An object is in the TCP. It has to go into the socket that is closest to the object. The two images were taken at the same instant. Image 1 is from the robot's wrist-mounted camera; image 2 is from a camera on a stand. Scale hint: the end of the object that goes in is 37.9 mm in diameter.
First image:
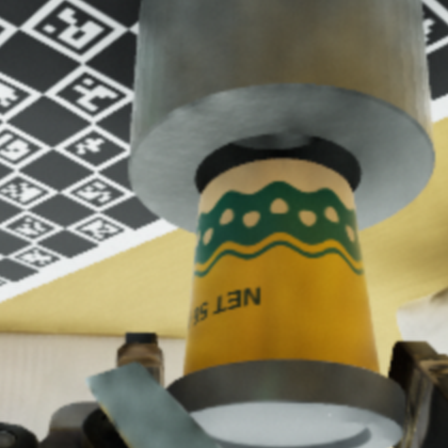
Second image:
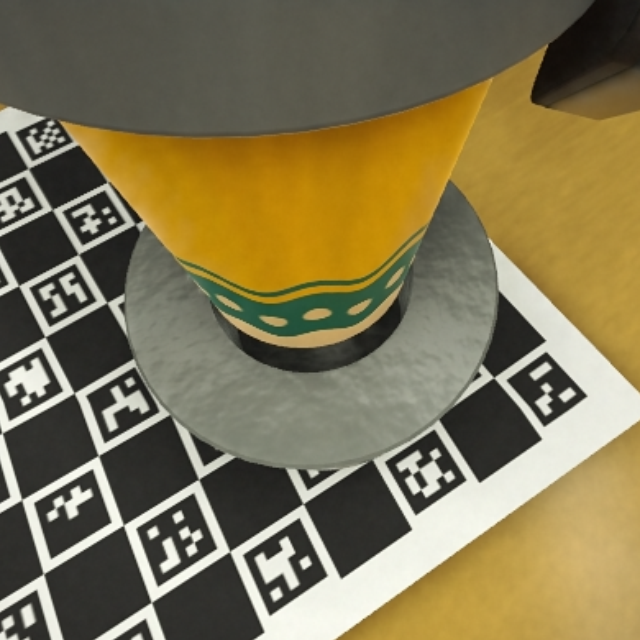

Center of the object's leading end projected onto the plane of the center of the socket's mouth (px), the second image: (308, 270)
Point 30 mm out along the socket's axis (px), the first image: (277, 297)
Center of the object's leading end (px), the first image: (275, 202)
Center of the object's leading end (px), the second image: (305, 254)
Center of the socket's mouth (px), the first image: (276, 180)
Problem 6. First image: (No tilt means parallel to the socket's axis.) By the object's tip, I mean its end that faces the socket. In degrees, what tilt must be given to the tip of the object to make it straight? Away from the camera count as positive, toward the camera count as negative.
-3.3°
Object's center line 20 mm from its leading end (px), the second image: (294, 172)
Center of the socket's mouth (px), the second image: (310, 272)
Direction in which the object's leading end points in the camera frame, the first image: [0.04, -0.91, 0.40]
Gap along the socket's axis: 0.6 cm
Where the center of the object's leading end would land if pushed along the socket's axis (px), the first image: (275, 179)
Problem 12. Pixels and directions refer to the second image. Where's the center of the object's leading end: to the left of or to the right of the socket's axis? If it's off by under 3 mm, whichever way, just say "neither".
neither
